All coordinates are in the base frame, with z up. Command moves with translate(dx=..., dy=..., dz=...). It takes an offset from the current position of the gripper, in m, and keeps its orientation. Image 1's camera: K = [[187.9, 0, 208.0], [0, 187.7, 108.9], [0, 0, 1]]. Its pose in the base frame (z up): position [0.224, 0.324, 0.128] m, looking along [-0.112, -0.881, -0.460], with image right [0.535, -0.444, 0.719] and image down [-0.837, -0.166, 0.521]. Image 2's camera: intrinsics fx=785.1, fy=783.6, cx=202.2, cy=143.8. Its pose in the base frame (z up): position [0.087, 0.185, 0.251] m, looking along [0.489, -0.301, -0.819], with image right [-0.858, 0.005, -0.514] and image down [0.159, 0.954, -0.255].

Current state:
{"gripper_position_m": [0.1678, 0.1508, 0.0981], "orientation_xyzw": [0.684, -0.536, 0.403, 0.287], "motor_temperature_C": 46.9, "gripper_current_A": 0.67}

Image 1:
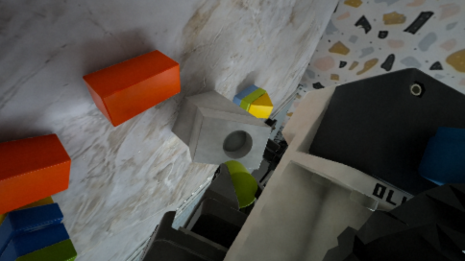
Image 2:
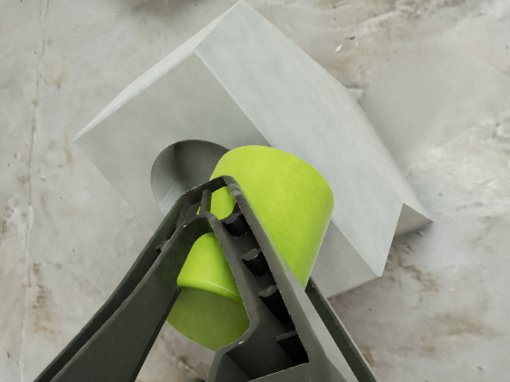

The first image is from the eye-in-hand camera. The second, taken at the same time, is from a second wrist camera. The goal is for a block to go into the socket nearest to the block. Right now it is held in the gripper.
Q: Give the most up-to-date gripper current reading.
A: 0.67 A

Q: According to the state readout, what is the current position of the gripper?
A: [0.1678, 0.1508, 0.0981]
